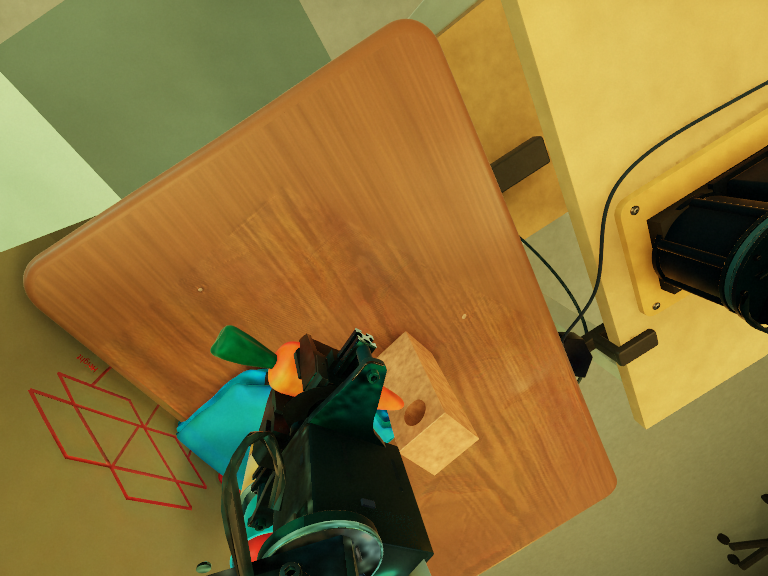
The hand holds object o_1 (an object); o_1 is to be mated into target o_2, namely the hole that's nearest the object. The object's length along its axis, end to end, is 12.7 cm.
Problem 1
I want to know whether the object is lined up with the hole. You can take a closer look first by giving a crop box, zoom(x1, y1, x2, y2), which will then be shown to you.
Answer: zoom(340, 380, 440, 480)
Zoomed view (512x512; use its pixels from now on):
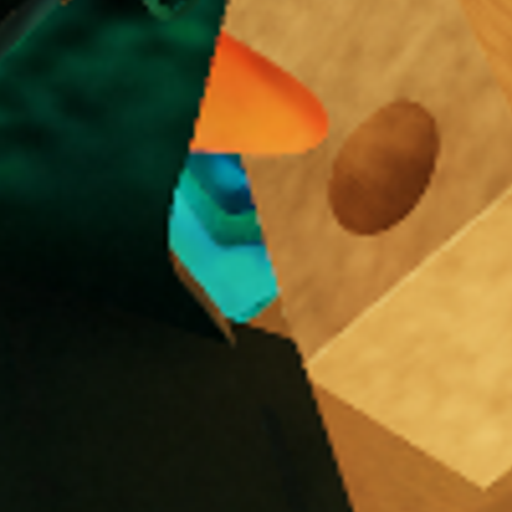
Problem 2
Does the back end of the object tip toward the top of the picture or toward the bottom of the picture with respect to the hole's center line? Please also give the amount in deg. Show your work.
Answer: Leading end at (322, 129)
10 mm back along its center line: (266, 109)
If it were straight, that would be at (272, 92)
The difference has a component of 17.0 px toward the bottom of the picture
At about 7.97 px/mm, that's 17.0 / 7.97 = 2.1 mm
Its back end leans asin(2.1 / 10) = 12° that way, so its leading end points toward the top of the picture
So: down, 12 degrees
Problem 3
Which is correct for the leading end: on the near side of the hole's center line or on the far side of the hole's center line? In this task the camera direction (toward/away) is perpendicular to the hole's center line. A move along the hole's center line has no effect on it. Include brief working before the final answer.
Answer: Leading end at (322, 129), hole at (383, 166)
Gap along the axis ≈ 9.9 mm
Pushed straight in, it lands at (370, 164)
Its miss has a component of 11.9 px to the far side
Scale that way ≈ 5.0 px/mm
Offset = 11.9 / 5.0 = 2.4 mm
So: far side
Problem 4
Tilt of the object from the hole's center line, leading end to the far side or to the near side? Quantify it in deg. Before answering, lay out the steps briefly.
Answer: Leading end at (322, 129)
10 mm back along its center line: (266, 109)
If it were straight, that would be at (272, 92)
The difference has a component of 2.8 px to the near side
At about 4.69 px/mm, that's 2.8 / 4.69 = 0.6 mm
Its back end leans asin(0.6 / 10) = 3° that way, so its leading end points to the far side
So: far side, 3 degrees
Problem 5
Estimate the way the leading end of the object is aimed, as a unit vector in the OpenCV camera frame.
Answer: [0.75, 0.42, 0.50]
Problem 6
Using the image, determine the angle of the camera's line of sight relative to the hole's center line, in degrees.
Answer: 50 degrees
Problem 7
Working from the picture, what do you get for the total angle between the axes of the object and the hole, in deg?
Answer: 13 degrees
